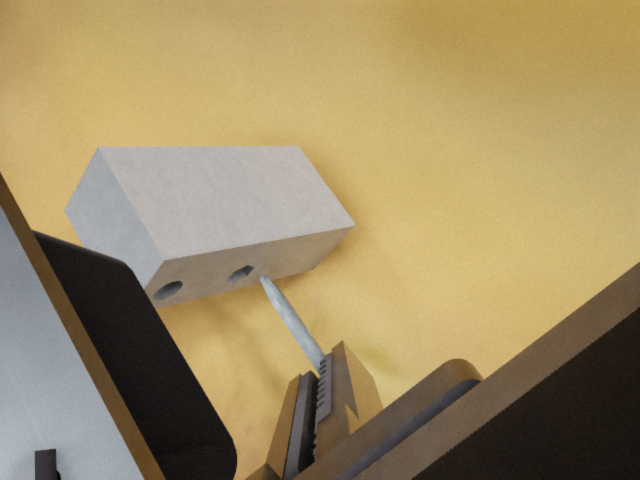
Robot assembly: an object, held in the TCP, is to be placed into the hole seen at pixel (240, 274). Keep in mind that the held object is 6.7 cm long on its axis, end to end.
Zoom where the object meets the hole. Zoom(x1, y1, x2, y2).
zoom(190, 230, 330, 370)
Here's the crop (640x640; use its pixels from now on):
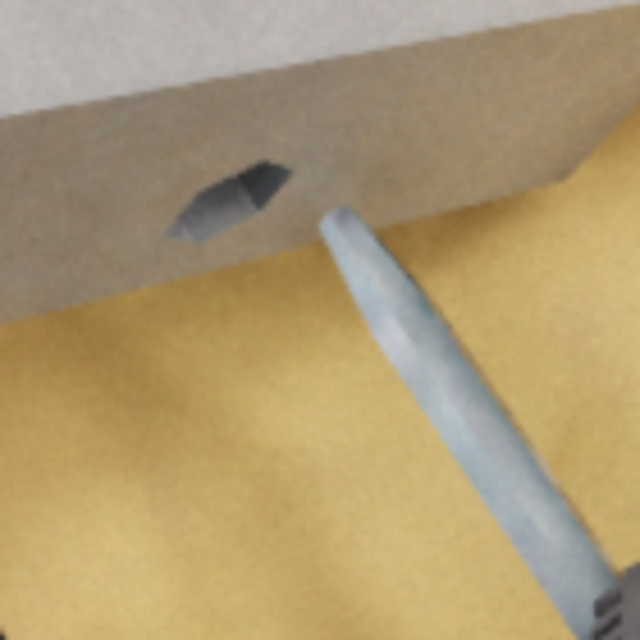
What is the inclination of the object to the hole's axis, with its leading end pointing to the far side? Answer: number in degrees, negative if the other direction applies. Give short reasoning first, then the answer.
If it were straight, the object would be seen about 72° from end-on
It's seen about 67° from end-on
Its back end leans 72 - 67 = 5° to the near side, so its leading end points to the far side
Final answer: +5
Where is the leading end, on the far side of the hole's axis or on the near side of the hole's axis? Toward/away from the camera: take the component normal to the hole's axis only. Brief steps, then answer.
Leading end at (335, 217), hole at (229, 202)
Gap along the axis ≈ 1.6 mm
Pushed straight in, it lands at (322, 196)
Its miss has a component of 44.9 px to the far side
Scale that way ≈ 5.59 px/mm
Offset = 44.9 / 5.59 = 8.0 mm
Final answer: Far side
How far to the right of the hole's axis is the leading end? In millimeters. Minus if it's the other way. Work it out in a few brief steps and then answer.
Leading end at (335, 217), hole at (229, 202)
Gap along the axis ≈ 1.6 mm
Pushed straight in, it lands at (322, 196)
Its miss has a component of 81.3 px right
Scale that way ≈ 17.1 px/mm
Offset = 81.3 / 17.1 = 4.8 mm
Final answer: +4.8
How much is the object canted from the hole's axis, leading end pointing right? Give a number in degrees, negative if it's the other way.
-1
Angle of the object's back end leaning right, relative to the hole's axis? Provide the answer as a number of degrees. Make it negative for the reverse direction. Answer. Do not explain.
+1
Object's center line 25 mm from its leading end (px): (563, 552)
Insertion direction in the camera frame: [-0.54, -0.78, 0.31]
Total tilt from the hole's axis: 5°
